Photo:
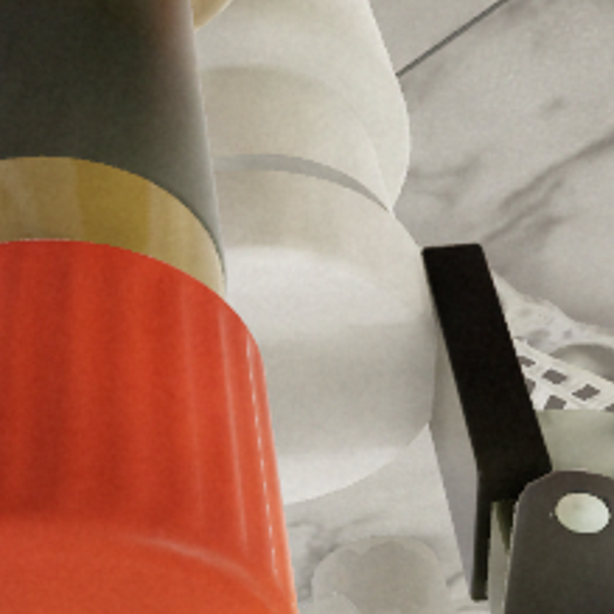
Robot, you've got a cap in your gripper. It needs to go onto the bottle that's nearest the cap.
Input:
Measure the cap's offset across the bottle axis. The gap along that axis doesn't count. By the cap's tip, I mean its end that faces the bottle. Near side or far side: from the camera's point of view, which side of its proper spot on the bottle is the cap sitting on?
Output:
Far side
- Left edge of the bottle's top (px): (81, 311)
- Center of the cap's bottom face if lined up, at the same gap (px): (246, 301)
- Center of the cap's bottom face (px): (240, 311)
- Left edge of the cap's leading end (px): (54, 334)
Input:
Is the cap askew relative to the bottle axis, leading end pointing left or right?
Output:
Right
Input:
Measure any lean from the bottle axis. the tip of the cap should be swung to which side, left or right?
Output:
left
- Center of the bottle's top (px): (243, 284)
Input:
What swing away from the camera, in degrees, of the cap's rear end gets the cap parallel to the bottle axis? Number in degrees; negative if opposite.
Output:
-1
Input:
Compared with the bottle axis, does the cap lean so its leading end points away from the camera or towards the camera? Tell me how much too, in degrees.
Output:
1° towards
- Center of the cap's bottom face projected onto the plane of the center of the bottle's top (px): (237, 295)
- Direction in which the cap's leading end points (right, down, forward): [-0.05, -0.71, 0.70]
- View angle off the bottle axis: 44°
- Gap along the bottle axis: 3 mm
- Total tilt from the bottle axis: 4°
